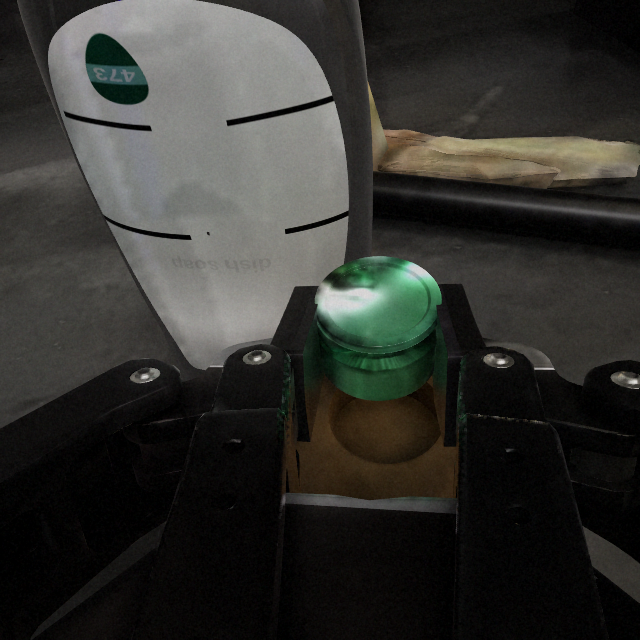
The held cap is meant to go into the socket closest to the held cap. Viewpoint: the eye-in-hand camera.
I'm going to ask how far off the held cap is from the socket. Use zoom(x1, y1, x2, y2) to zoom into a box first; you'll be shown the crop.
zoom(250, 210, 530, 490)
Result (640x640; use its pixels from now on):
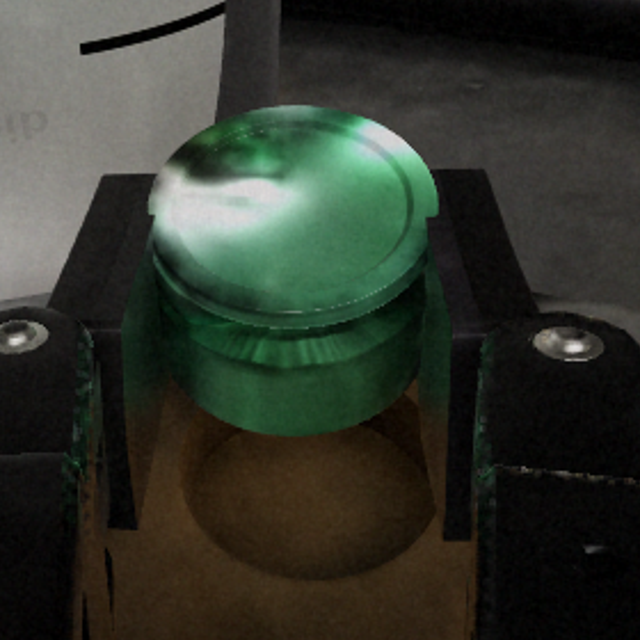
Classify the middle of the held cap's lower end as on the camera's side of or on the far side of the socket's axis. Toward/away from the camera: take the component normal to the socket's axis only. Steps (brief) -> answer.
Lower end at (292, 324), socket at (309, 462)
Gap along the axis ≈ 23.5 mm
Pushed straight in, it lands at (295, 447)
Its miss has a component of 14.3 px away from the camera
Scale that way ≈ 6.55 px/mm
Offset = 14.3 / 6.55 = 2.2 mm
Answer: far side
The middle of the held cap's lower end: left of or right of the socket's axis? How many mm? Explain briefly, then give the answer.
Lower end at (292, 324), socket at (309, 462)
Gap along the axis ≈ 23.5 mm
Pushed straight in, it lands at (295, 447)
Its miss has a component of 14.2 px left
Scale that way ≈ 8.0 px/mm
Offset = 14.2 / 8.0 = 1.8 mm
Answer: left, 1.8 mm
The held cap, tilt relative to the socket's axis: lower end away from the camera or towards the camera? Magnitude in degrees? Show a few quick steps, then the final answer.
If it were straight, the held cap would be seen about 42° from end-on
It's seen about 39° from end-on
Its rear end leans 42 - 39 = 3° towards the camera, so its lower end points away from the camera
Answer: away, 3°
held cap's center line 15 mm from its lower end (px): (289, 233)
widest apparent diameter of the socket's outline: 265 px
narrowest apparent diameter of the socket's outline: 218 px
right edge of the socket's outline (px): (444, 462)
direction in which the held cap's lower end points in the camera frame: [0.10, 0.67, 0.74]
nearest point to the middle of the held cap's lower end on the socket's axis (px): (308, 338)
